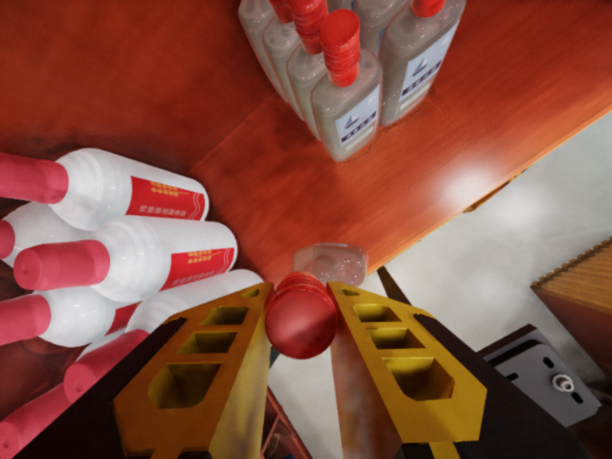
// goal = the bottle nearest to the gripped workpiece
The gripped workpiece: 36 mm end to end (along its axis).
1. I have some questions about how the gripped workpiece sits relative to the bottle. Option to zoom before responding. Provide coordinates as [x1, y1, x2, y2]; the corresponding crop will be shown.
[230, 230, 390, 390]
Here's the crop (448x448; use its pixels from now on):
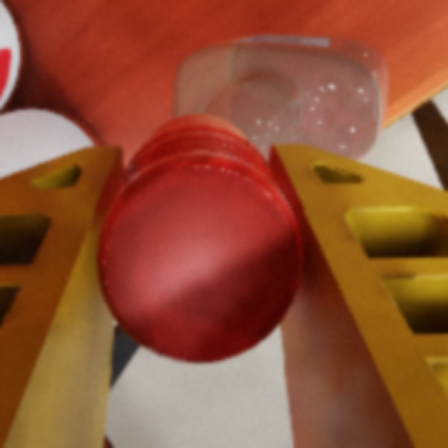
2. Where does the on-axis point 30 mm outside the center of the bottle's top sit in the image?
[207, 164]
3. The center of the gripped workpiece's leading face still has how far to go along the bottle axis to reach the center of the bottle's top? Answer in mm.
31 mm
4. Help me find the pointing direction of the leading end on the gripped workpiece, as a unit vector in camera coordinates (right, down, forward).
[-0.03, 0.03, 1.00]
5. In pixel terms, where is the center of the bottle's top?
[242, 131]
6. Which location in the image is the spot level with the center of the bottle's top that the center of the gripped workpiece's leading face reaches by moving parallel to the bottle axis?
[235, 140]
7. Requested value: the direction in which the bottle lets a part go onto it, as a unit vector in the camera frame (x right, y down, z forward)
[0.24, 0.02, 0.97]
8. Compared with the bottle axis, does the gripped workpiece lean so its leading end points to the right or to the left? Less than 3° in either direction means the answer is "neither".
Left
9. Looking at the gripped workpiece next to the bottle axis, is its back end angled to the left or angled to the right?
Right
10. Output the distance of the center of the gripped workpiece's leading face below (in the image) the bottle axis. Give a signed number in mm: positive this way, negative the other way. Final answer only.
2
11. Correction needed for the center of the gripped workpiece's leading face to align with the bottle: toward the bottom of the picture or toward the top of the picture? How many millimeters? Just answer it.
2 mm up
